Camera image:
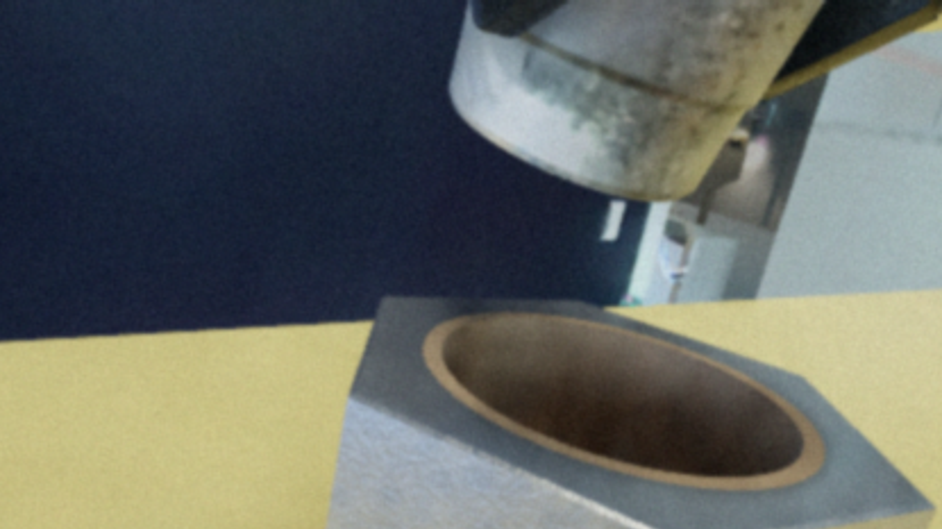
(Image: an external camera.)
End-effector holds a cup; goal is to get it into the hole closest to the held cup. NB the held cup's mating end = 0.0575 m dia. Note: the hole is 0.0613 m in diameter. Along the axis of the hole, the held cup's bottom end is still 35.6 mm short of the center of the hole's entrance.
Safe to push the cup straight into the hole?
No. Swing the cup's back end 11° to the left and 10° away from the viewer, pivoting on its bottom. Move the cup 19 mm to the right and 23 mm toward the viewer. Then slide it straight in.
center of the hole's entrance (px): [616, 383]
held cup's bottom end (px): [568, 140]
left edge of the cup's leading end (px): [448, 90]
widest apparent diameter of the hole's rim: 375 px
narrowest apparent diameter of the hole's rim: 124 px
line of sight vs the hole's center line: 71°
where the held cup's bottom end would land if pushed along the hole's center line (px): [526, 320]
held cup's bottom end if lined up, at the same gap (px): [674, 175]
